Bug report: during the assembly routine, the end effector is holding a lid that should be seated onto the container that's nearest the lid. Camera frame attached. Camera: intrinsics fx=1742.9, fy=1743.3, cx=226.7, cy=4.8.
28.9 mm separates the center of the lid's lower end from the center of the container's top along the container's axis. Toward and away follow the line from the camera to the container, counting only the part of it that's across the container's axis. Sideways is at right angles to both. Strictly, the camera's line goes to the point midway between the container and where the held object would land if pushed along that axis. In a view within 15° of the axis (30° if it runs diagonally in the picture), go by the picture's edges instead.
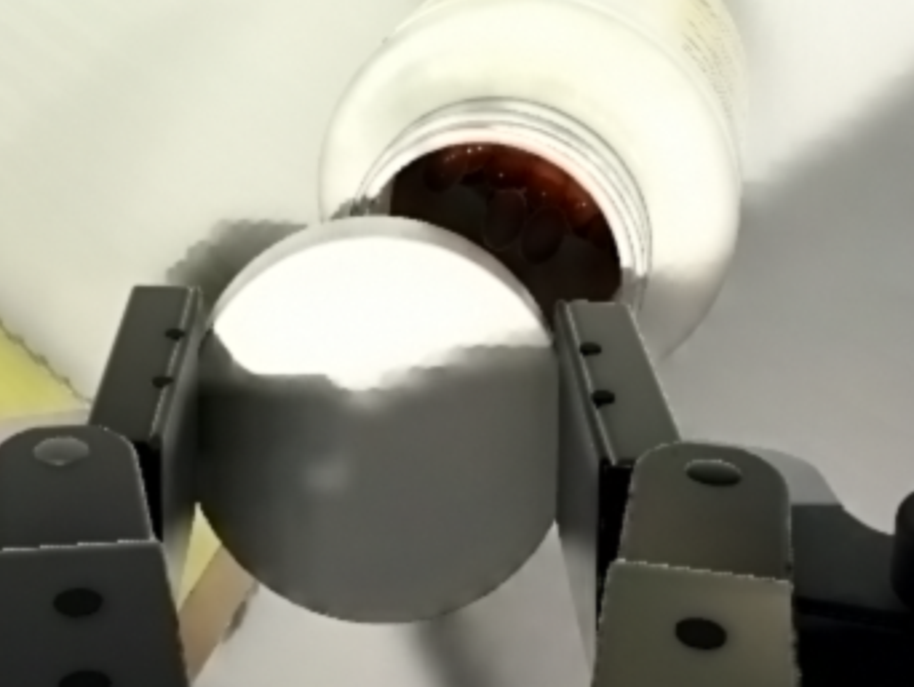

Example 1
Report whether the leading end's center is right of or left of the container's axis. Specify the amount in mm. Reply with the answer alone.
Left, 4.0 mm

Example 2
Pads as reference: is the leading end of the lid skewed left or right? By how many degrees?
0°

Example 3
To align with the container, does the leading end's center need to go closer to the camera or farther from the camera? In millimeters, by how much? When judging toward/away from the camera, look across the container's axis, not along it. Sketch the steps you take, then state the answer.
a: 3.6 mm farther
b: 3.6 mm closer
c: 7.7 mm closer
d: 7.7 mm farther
Leading end at [376, 402], container at [487, 267]
Gap along the axis ≈ 28.9 mm
Pushed straight on, it lands at [430, 303]
Its miss has a component of 58.7 px farther from the camera
Scale that way ≈ 7.63 px/mm
Offset = 58.7 / 7.63 = 7.7 mm
So: c

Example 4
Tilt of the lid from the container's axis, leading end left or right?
Left

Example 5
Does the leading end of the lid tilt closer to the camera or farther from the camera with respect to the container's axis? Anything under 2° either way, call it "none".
Farther
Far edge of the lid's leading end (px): [297, 568]
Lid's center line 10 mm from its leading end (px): [377, 428]
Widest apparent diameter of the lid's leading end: 379 px
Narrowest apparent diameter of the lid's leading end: 368 px
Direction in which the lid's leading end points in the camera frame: [0.08, -0.04, 1.00]
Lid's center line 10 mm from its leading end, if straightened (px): [353, 443]
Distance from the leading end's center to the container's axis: 8.7 mm
